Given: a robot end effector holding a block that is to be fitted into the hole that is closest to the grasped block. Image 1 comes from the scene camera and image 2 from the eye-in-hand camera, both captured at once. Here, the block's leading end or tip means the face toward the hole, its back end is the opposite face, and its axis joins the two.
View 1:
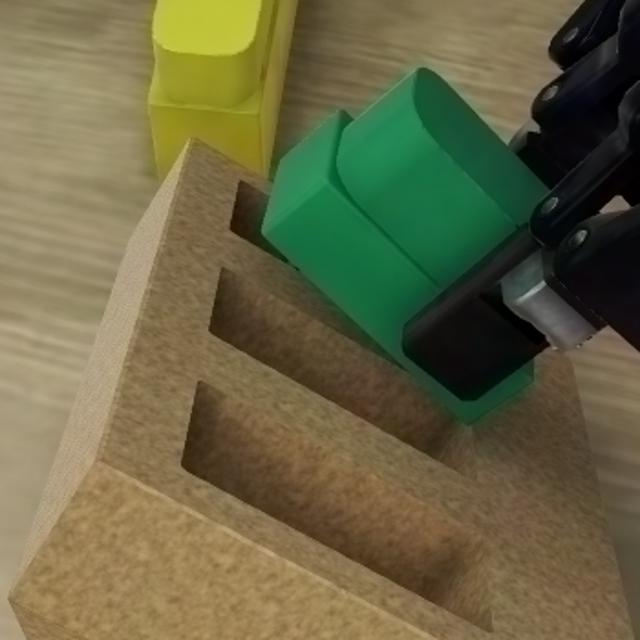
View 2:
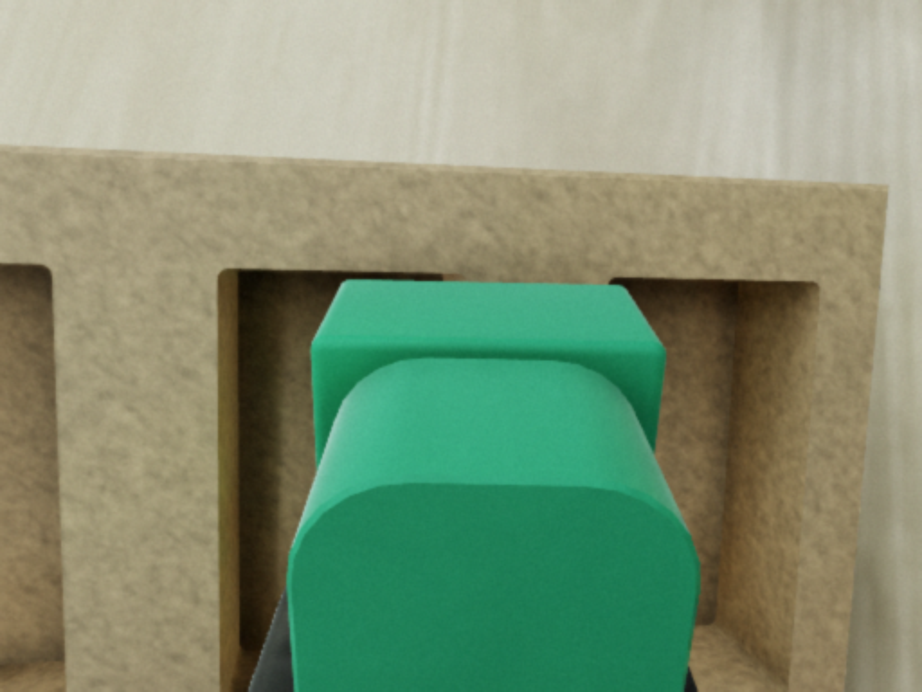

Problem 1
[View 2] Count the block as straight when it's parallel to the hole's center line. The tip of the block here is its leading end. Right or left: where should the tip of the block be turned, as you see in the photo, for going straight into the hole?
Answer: left
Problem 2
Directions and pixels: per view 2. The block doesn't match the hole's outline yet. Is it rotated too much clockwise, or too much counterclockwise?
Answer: It's rotated too much counterclockwise.
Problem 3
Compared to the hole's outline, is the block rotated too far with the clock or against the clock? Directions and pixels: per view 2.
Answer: against
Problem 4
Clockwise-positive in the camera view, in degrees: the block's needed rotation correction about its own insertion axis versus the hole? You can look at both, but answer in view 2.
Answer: 2°
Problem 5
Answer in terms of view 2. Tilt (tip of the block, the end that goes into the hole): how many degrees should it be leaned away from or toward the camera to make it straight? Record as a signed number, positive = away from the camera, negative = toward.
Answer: 12°
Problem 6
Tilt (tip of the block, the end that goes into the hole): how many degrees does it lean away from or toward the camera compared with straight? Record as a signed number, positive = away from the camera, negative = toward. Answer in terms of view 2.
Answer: -12°
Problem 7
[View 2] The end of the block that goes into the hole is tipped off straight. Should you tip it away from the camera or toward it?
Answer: away
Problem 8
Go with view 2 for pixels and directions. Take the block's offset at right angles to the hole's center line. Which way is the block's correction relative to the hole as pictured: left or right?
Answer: Left
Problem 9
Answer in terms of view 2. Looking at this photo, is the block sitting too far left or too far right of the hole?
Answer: It's sitting too far right.
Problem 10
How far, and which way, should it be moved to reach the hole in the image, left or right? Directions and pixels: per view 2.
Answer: 16 mm left
